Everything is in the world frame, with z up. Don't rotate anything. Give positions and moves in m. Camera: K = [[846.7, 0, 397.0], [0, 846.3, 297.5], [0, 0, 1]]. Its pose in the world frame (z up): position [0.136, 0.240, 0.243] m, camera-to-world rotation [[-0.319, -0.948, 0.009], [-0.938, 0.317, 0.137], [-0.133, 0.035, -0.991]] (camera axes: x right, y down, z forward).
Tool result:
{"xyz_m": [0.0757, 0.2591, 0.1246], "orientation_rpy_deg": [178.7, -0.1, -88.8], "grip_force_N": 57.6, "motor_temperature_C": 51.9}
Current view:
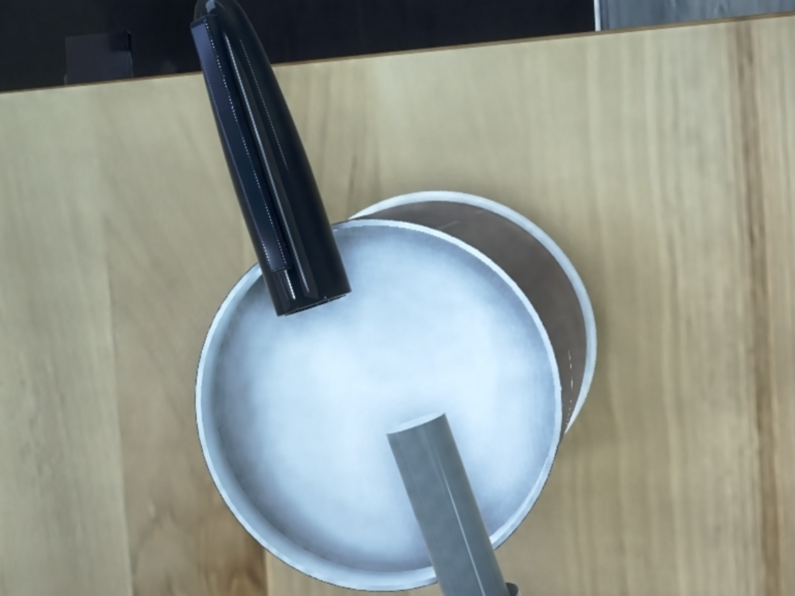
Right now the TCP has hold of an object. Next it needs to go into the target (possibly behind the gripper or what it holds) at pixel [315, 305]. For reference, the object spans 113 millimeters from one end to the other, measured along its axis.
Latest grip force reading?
57.6 N
